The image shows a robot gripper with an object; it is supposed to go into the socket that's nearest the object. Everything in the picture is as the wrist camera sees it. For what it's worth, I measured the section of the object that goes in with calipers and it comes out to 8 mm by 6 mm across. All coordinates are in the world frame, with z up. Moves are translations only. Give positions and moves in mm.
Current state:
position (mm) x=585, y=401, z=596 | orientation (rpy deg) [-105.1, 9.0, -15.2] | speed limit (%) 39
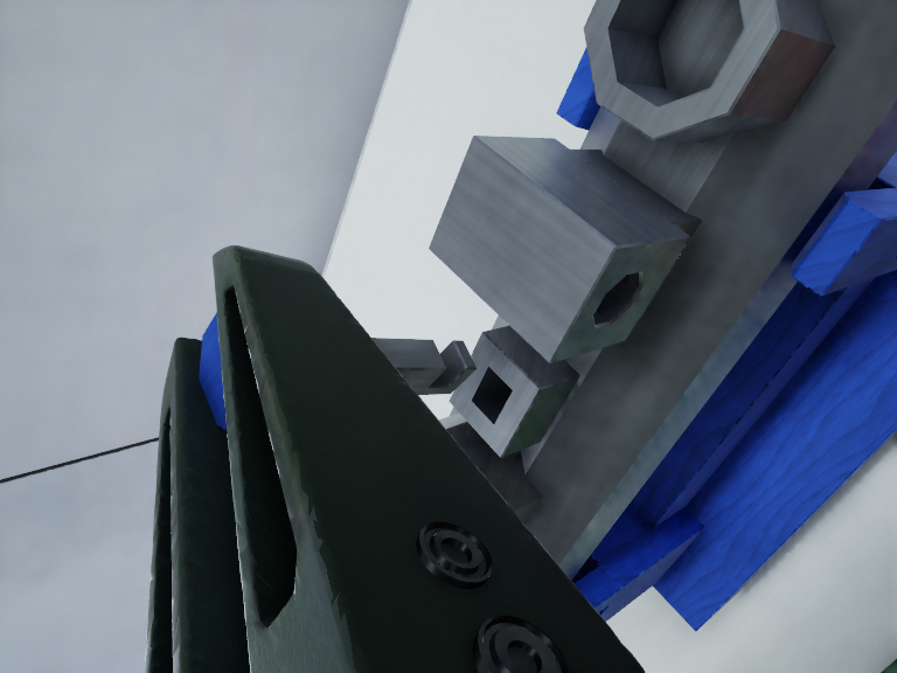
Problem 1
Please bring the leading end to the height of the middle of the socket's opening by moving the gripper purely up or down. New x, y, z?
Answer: x=585, y=401, z=587
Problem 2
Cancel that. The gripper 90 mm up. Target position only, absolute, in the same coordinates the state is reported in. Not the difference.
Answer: x=585, y=401, z=686
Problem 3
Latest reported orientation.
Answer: [-105.1, 9.0, -15.2]
